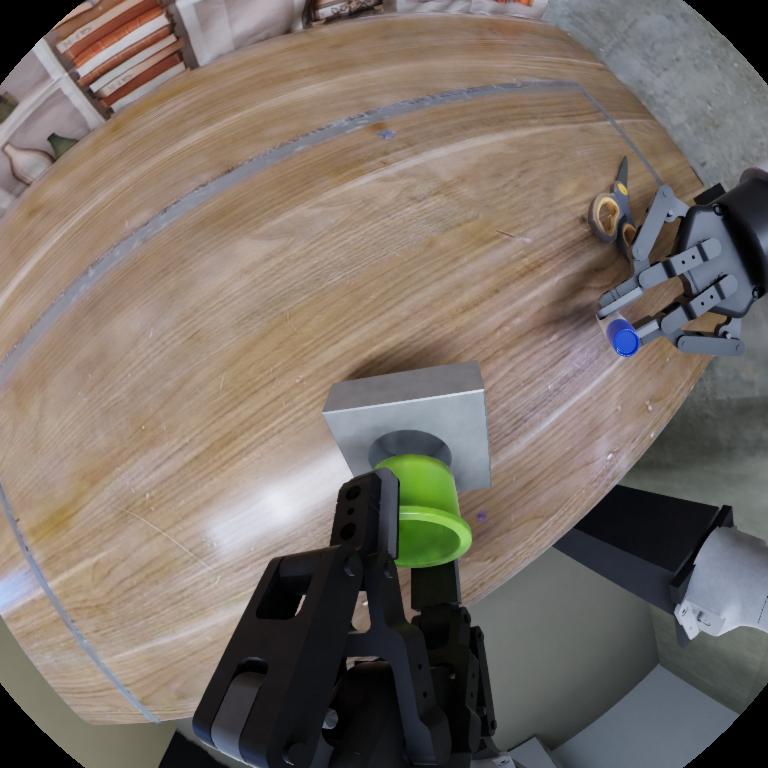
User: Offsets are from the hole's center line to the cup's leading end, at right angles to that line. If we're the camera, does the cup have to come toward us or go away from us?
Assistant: away from us
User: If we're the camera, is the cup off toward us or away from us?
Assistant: toward us
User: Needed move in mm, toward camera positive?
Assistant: -2.9 mm
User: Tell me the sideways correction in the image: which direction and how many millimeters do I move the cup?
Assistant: Left, 1.9 mm
